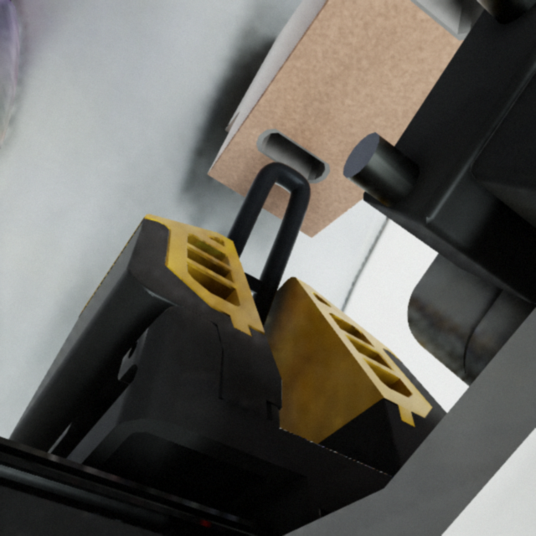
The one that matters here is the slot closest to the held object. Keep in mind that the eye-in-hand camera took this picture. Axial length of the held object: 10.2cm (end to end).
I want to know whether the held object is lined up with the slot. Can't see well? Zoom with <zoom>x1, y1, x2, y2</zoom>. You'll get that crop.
<zoom>140, 70, 390, 320</zoom>
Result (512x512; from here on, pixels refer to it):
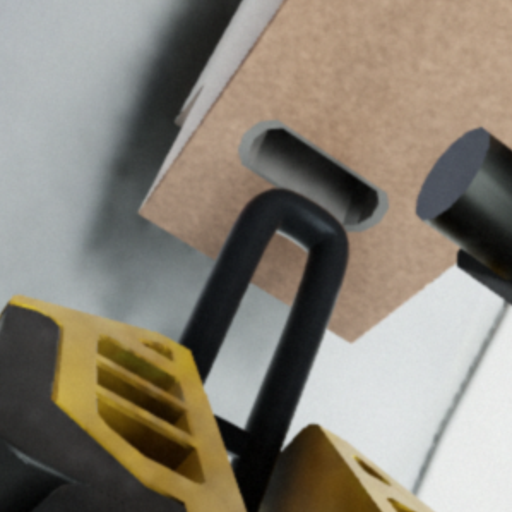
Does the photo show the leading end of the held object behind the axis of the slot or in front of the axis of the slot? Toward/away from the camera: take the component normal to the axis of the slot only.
behind
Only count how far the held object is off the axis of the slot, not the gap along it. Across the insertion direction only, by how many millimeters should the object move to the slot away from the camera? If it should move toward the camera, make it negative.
-1.8 mm
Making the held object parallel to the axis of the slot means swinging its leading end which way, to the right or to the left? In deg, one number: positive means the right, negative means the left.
-1
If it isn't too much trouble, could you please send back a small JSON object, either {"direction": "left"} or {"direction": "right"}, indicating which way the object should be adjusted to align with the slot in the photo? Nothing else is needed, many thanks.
{"direction": "left"}
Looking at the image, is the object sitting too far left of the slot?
No
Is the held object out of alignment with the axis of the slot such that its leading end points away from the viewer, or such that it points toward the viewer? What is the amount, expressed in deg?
toward, 13 degrees
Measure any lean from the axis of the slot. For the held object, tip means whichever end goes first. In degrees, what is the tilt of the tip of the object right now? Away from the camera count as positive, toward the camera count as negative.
-13°
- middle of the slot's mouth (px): (313, 178)
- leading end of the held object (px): (308, 204)
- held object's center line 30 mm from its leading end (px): (240, 367)
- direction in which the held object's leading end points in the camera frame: [0.36, -0.88, 0.32]
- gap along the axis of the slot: 0.0038 m
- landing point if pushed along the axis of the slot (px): (314, 188)
